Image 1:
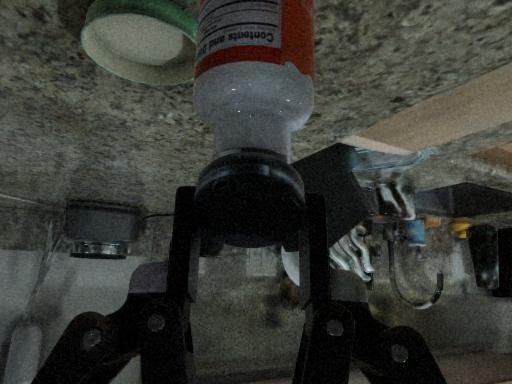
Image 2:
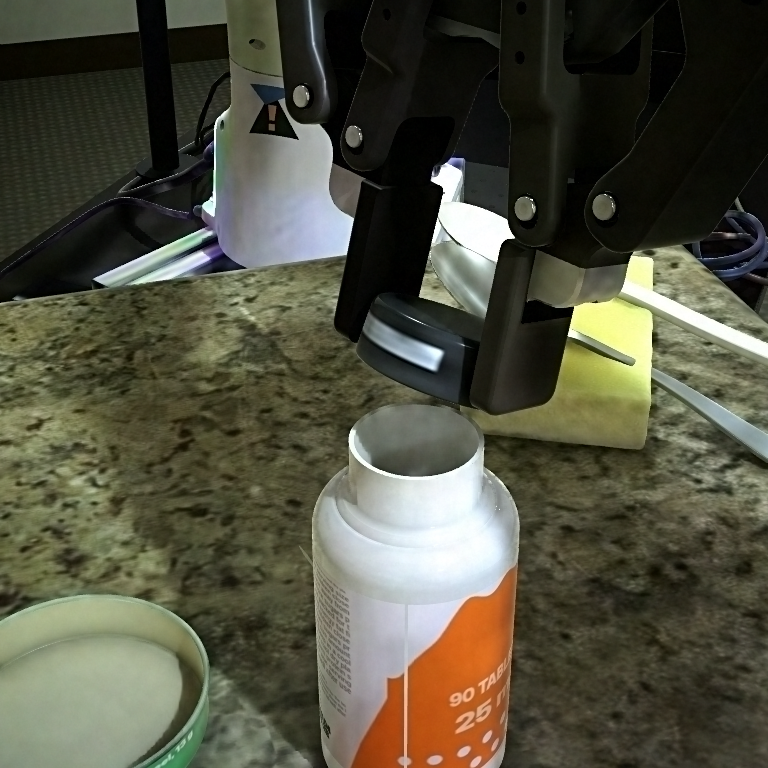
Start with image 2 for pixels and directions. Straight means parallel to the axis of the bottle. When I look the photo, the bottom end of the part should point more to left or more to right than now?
right

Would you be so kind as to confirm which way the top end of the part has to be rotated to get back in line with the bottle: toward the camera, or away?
Toward

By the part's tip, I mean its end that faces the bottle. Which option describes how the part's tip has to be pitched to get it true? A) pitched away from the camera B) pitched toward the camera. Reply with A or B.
A

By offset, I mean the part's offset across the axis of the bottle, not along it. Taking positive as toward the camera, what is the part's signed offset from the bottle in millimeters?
-4.6 mm

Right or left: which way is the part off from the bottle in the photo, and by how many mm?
Right, 4.7 mm

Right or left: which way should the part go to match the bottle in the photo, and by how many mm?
Left, 4.7 mm
